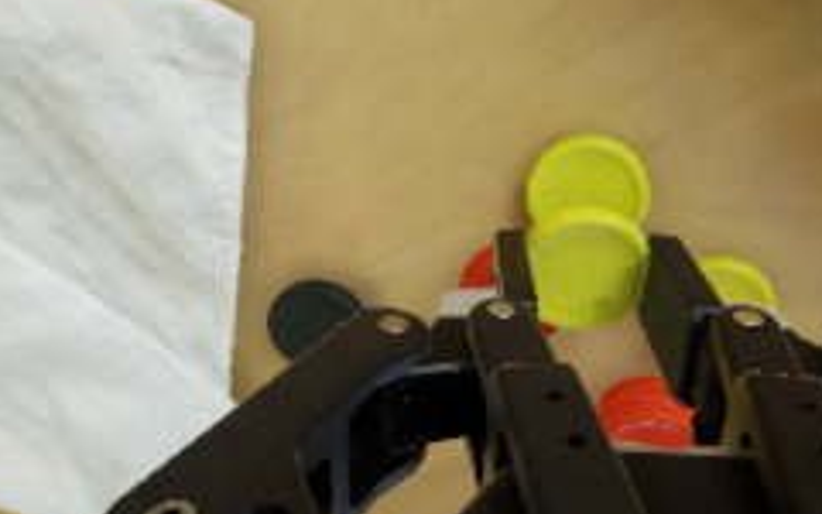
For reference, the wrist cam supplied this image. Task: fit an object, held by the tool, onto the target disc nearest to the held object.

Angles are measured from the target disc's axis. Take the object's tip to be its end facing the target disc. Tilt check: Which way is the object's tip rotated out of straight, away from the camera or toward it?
The tip is rotated 6° toward the camera.
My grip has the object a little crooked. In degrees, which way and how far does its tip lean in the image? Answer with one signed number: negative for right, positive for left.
6°
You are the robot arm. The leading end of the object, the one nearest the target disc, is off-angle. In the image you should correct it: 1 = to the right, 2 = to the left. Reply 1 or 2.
1
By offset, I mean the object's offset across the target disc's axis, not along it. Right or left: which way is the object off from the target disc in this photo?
It's off to the left.
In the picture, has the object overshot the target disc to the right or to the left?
It has overshot to the left.
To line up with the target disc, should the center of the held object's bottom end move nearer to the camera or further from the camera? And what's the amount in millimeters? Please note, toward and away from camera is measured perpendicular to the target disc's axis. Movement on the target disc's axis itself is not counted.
nearer, 7 mm
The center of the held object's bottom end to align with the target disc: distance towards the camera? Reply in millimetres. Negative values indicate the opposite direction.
+7
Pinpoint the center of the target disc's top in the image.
(586, 199)
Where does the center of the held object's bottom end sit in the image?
(580, 263)
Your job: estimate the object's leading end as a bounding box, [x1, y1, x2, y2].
[513, 205, 649, 316]
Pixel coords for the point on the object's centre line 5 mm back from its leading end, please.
(583, 275)
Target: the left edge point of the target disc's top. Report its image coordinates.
(525, 200)
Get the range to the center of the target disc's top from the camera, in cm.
19.2 cm
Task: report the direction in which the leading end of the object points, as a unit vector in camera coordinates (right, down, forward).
[0.02, -0.51, 0.86]
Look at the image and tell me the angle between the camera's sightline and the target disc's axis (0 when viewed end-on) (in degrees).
24 deg
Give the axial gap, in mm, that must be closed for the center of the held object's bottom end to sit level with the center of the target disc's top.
22 mm
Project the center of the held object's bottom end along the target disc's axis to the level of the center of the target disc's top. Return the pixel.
(580, 222)
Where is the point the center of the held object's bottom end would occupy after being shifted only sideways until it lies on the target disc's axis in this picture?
(587, 237)
